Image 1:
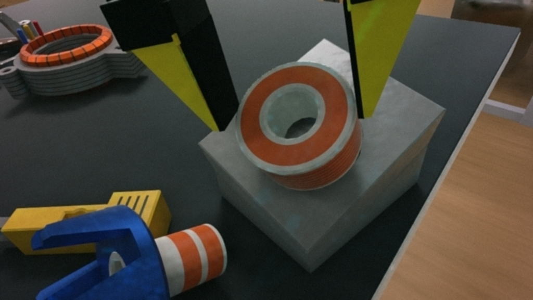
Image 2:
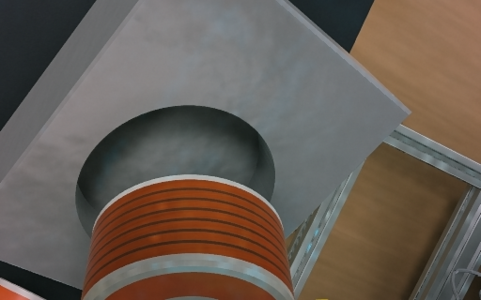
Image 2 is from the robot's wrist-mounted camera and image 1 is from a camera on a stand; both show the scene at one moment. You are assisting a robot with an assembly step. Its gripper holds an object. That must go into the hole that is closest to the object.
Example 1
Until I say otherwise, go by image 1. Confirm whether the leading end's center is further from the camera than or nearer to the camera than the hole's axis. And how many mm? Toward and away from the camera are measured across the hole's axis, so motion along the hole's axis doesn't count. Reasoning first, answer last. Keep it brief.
Image 1: leading end at (307, 138), hole at (307, 135)
Image 2: leading end at (189, 240), hole at (179, 193)
Let g be the gap along the axis, d the offset away from image 1's camera, and s the offset to the right in image 1
s ≈ -0.5 mm
In image 1 it looks -1.4 mm out along the axis: 0.52 g + 0.85 d = -1.4
In image 2 it looks 11.1 mm out along the axis: 0.62 g - 0.78 d + 0.04 s = 11.1
Solving: g = 9.0 mm, d = -7.1 mm
Answer: 7.1 mm nearer
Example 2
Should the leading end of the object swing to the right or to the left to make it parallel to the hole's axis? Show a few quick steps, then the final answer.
Leading end at (307, 138)
20 mm back along its center line: (293, 117)
If it were straight, that would be at (304, 110)
The difference has a component of 11.3 px to the left
At about 2.8 px/mm, that's 11.3 / 2.8 = 4.0 mm
Its tail end leans asin(4.0 / 20) = 12° that way, so its leading end points to the right
Answer: left
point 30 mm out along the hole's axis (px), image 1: (304, 92)
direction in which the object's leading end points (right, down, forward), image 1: [0.35, 0.36, 0.87]
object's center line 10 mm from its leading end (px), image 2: (189, 275)
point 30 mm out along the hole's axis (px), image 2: (206, 285)
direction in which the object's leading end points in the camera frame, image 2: [-0.07, -0.66, 0.75]
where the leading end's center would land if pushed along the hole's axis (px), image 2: (182, 216)
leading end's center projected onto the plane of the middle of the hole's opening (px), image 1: (307, 149)
